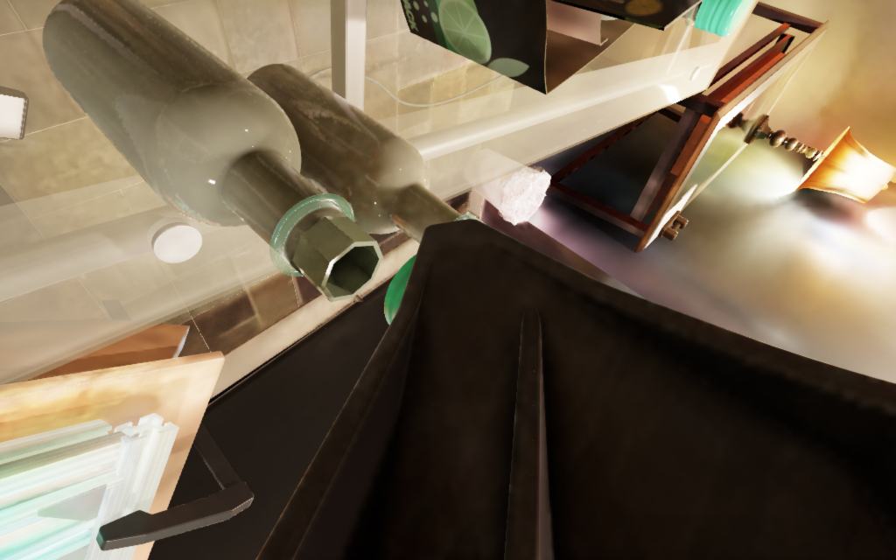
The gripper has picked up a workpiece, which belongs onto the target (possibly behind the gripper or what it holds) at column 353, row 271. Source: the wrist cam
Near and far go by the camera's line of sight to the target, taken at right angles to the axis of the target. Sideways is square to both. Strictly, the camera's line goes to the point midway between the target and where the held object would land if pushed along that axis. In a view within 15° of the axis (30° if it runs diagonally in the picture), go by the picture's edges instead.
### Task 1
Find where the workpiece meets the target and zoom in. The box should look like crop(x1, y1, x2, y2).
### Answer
crop(290, 100, 560, 370)
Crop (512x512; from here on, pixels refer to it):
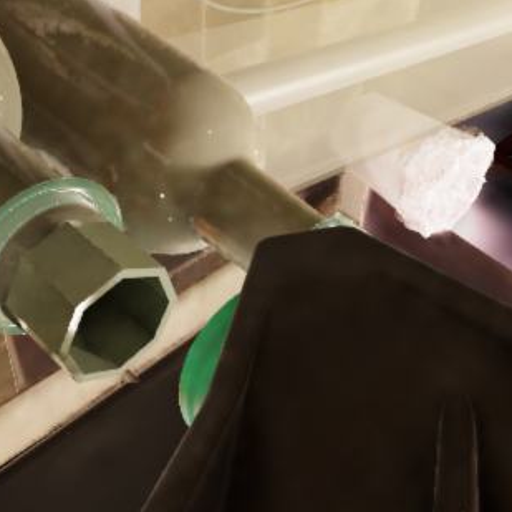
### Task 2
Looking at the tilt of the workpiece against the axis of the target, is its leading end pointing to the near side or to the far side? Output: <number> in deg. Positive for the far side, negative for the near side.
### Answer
17
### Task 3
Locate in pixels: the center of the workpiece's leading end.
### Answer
(265, 362)
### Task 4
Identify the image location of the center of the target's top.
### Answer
(121, 325)
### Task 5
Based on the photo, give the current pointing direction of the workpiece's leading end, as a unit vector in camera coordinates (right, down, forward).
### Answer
[-0.58, -0.48, 0.66]
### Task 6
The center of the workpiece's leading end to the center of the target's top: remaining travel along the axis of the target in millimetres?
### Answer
20.7 mm
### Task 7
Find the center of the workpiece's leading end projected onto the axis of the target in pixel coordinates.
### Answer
(220, 415)
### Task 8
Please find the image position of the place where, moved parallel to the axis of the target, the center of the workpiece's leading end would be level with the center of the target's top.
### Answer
(163, 276)
